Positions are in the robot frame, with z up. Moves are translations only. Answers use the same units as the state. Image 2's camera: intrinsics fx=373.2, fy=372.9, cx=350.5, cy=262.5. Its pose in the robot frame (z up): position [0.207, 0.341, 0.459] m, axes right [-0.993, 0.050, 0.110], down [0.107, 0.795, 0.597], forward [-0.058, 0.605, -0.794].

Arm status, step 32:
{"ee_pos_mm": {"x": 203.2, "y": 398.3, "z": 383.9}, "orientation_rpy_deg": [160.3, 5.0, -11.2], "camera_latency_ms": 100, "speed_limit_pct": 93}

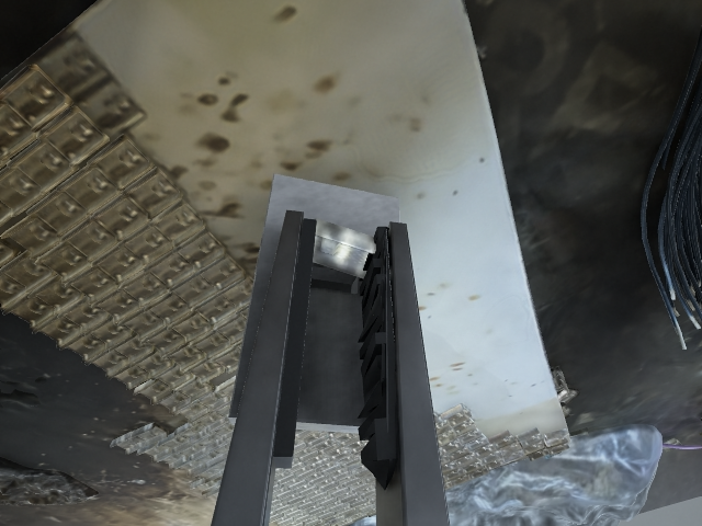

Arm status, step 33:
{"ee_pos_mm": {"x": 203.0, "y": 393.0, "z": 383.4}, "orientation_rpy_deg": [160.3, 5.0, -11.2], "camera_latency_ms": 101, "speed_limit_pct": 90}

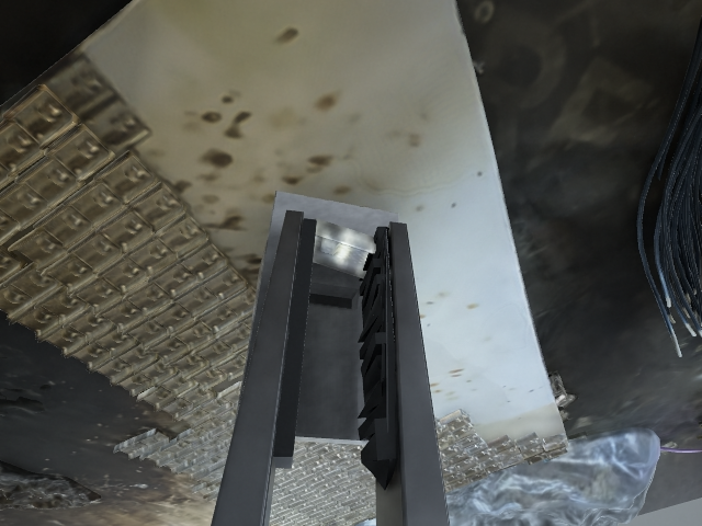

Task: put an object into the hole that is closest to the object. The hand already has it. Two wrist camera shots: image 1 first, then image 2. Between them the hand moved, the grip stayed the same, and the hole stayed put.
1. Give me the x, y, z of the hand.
{"x": 203.0, "y": 393.0, "z": 383.4}
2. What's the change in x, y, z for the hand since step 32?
{"x": -0.2, "y": -5.3, "z": -0.5}
